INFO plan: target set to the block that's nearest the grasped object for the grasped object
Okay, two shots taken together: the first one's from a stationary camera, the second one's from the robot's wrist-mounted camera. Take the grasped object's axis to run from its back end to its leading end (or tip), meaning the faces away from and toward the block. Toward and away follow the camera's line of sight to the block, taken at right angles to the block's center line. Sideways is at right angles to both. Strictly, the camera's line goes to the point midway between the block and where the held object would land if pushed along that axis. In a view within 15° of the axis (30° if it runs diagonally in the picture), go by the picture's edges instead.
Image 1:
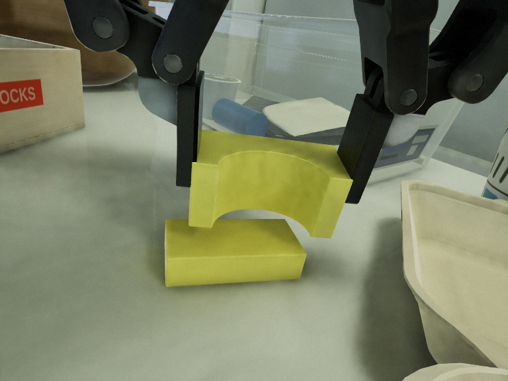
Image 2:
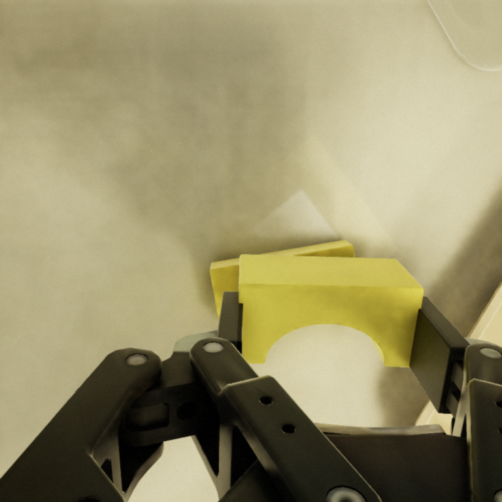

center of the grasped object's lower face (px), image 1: (259, 211)
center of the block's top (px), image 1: (234, 235)
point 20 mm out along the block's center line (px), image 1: (241, 196)
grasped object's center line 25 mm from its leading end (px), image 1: (269, 162)
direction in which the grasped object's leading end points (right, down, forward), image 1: [-0.15, 0.82, 0.55]
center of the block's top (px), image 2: (286, 291)
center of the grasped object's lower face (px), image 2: (315, 291)
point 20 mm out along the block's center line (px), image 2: (293, 306)
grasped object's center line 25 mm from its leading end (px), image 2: (326, 321)
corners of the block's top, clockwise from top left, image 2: (208, 269), (354, 244), (363, 313), (221, 337)
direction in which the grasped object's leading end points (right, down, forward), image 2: [-0.02, -0.31, 0.95]
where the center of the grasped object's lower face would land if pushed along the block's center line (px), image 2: (310, 284)
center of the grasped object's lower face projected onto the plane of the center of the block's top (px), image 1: (255, 233)
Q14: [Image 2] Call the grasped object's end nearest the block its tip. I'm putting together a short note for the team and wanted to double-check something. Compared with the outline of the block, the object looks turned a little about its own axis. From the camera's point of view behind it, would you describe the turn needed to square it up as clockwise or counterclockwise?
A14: Counterclockwise
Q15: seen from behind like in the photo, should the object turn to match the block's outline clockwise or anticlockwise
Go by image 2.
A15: anticlockwise
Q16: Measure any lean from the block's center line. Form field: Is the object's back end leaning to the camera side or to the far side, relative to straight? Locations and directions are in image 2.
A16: The back end leans 6° to the far side.
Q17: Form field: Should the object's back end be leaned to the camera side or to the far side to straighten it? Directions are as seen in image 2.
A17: The back end should be leaned 6° to the camera side.
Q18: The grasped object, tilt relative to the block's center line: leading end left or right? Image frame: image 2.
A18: right
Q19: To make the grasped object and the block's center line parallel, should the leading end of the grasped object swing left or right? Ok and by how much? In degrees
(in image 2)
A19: left, 5°
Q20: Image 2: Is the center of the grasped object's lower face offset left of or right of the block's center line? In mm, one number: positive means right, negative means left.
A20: +10.0
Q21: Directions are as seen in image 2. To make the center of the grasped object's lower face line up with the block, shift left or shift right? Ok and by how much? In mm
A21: left, 10.0 mm
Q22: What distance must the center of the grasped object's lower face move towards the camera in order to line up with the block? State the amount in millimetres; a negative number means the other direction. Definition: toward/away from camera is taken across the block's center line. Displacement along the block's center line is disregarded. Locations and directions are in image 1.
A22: +4.7
